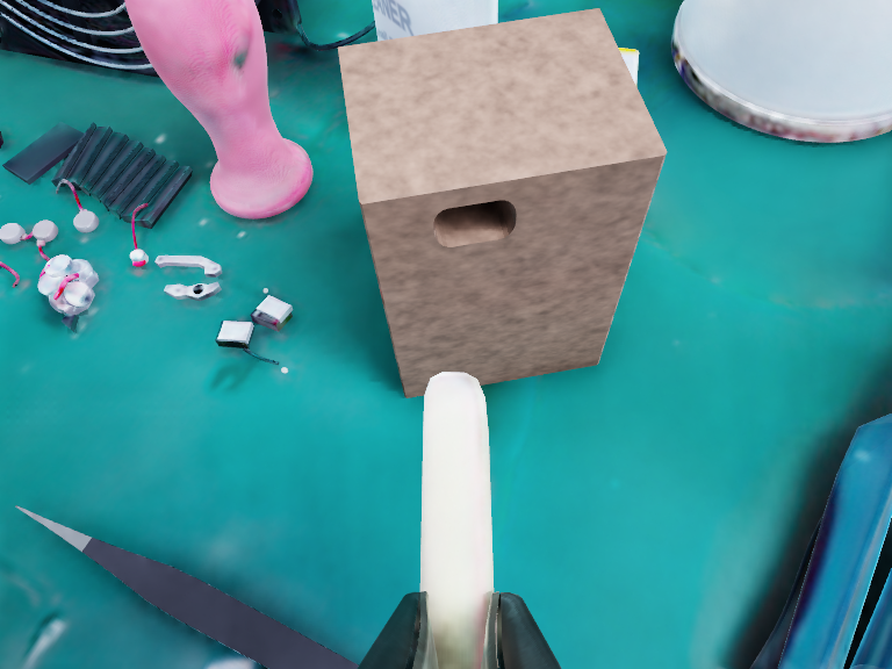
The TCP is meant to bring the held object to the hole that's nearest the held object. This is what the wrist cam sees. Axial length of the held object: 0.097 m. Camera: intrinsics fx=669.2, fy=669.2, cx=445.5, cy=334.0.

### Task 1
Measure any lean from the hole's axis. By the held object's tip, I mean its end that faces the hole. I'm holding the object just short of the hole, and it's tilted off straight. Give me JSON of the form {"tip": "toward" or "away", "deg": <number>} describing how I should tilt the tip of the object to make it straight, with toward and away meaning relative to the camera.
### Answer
{"tip": "away", "deg": 9}
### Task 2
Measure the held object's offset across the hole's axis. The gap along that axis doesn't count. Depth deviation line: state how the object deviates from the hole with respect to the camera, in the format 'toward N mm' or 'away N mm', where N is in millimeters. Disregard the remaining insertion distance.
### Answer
away 1 mm
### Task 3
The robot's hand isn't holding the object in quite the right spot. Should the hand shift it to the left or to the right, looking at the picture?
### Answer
It should shift it to the right.
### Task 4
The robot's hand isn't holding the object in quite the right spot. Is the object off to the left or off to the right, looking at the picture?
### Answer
It's off to the left.
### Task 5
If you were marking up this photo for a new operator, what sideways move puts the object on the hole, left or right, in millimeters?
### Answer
Right, 9 mm
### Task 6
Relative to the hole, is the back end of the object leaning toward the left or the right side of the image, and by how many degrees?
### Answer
Toward the left side, 11 degrees
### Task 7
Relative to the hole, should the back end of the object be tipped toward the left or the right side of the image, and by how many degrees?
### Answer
Toward the right side, 11 degrees
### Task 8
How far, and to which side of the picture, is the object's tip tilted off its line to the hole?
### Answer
11° to the right
